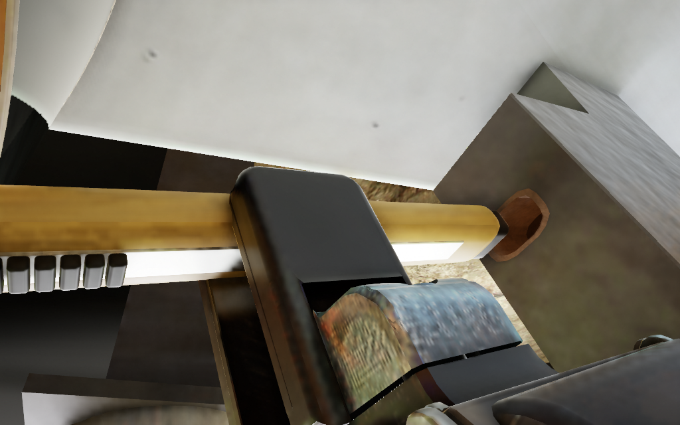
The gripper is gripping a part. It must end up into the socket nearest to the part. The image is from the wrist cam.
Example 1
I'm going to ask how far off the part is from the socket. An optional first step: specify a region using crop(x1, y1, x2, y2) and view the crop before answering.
crop(350, 110, 570, 330)
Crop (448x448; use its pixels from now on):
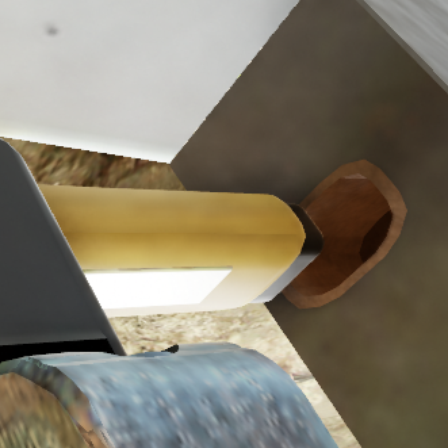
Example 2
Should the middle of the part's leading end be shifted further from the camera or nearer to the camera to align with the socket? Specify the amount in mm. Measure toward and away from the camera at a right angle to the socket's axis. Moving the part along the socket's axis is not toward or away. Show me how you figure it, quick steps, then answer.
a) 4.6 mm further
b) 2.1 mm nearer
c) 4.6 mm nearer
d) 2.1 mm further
Leading end at [286, 253], socket at [331, 237]
Gap along the axis ≈ 2.1 mm
Pushed straight in, it lands at [297, 252]
Its miss has a component of 34.5 px further from the camera
Scale that way ≈ 7.48 px/mm
Offset = 34.5 / 7.48 = 4.6 mm
Answer: c
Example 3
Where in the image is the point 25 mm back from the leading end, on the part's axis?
[128, 255]
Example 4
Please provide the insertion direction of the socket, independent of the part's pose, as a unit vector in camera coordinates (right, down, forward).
[0.82, 0.01, 0.57]
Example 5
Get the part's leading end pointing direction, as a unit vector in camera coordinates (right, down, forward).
[0.83, 0.02, 0.55]
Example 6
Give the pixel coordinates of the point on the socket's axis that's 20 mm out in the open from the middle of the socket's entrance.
[213, 238]
